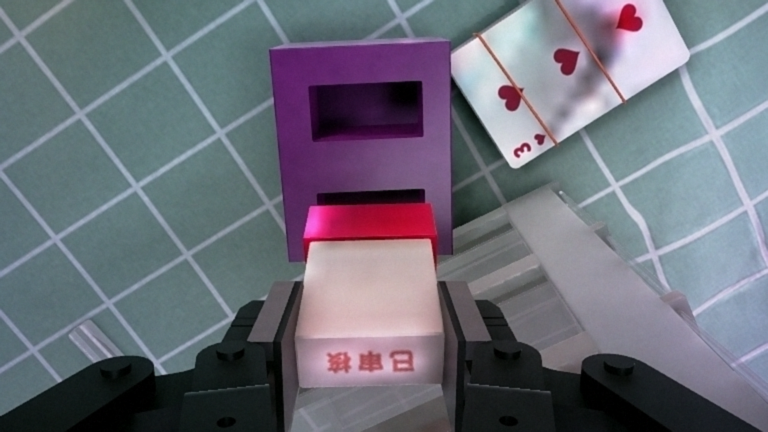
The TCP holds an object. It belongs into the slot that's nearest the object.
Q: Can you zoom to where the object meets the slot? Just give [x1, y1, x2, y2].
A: [200, 80, 490, 370]
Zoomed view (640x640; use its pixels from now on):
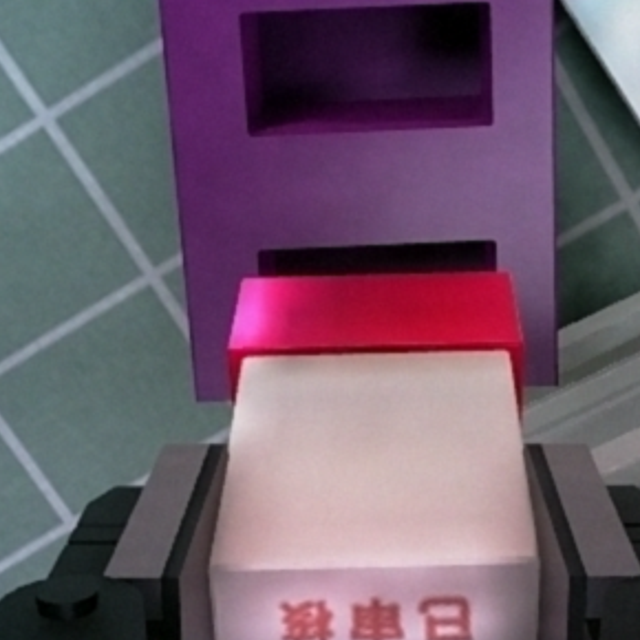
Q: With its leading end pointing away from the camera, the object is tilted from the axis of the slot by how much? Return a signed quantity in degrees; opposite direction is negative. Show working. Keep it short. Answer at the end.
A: Leading end at (378, 329)
50 mm back along its center line: (376, 539)
If it were straight, that would be at (376, 475)
The difference has a component of 66.7 px farther from the camera
At about 8.31 px/mm, that's 66.7 / 8.31 = 8.0 mm
Its back end leans asin(8.0 / 50) = 9° that way, so its leading end points closer to the camera
So: -9
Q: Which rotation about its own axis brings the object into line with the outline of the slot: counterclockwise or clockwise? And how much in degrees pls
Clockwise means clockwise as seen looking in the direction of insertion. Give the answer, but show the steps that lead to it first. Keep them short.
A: Across its leading end, its midline runs from (246, 332) to (509, 325)
Matched to the slot, that would run from (246, 334) to (509, 323)
So it's rolled about 1° clockwise
So: 1° counterclockwise
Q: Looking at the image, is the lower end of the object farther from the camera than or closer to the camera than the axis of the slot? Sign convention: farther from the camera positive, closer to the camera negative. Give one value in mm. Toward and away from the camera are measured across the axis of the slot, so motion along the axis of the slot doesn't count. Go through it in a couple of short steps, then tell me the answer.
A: Leading end at (378, 329), slot at (379, 301)
Gap along the axis ≈ 35.8 mm
Pushed straight in, it lands at (378, 260)
Its miss has a component of 41.2 px closer to the camera
Scale that way ≈ 5.73 px/mm
Offset = 41.2 / 5.73 = 7.2 mm
So: -7.2
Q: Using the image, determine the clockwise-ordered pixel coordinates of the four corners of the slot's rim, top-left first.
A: (256, 250), (496, 239), (499, 352), (265, 362)
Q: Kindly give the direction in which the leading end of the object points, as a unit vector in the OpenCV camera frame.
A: [-0.01, -0.45, 0.89]
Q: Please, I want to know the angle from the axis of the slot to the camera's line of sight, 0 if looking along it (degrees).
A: 17
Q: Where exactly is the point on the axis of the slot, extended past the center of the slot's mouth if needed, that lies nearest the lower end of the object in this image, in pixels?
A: (378, 376)
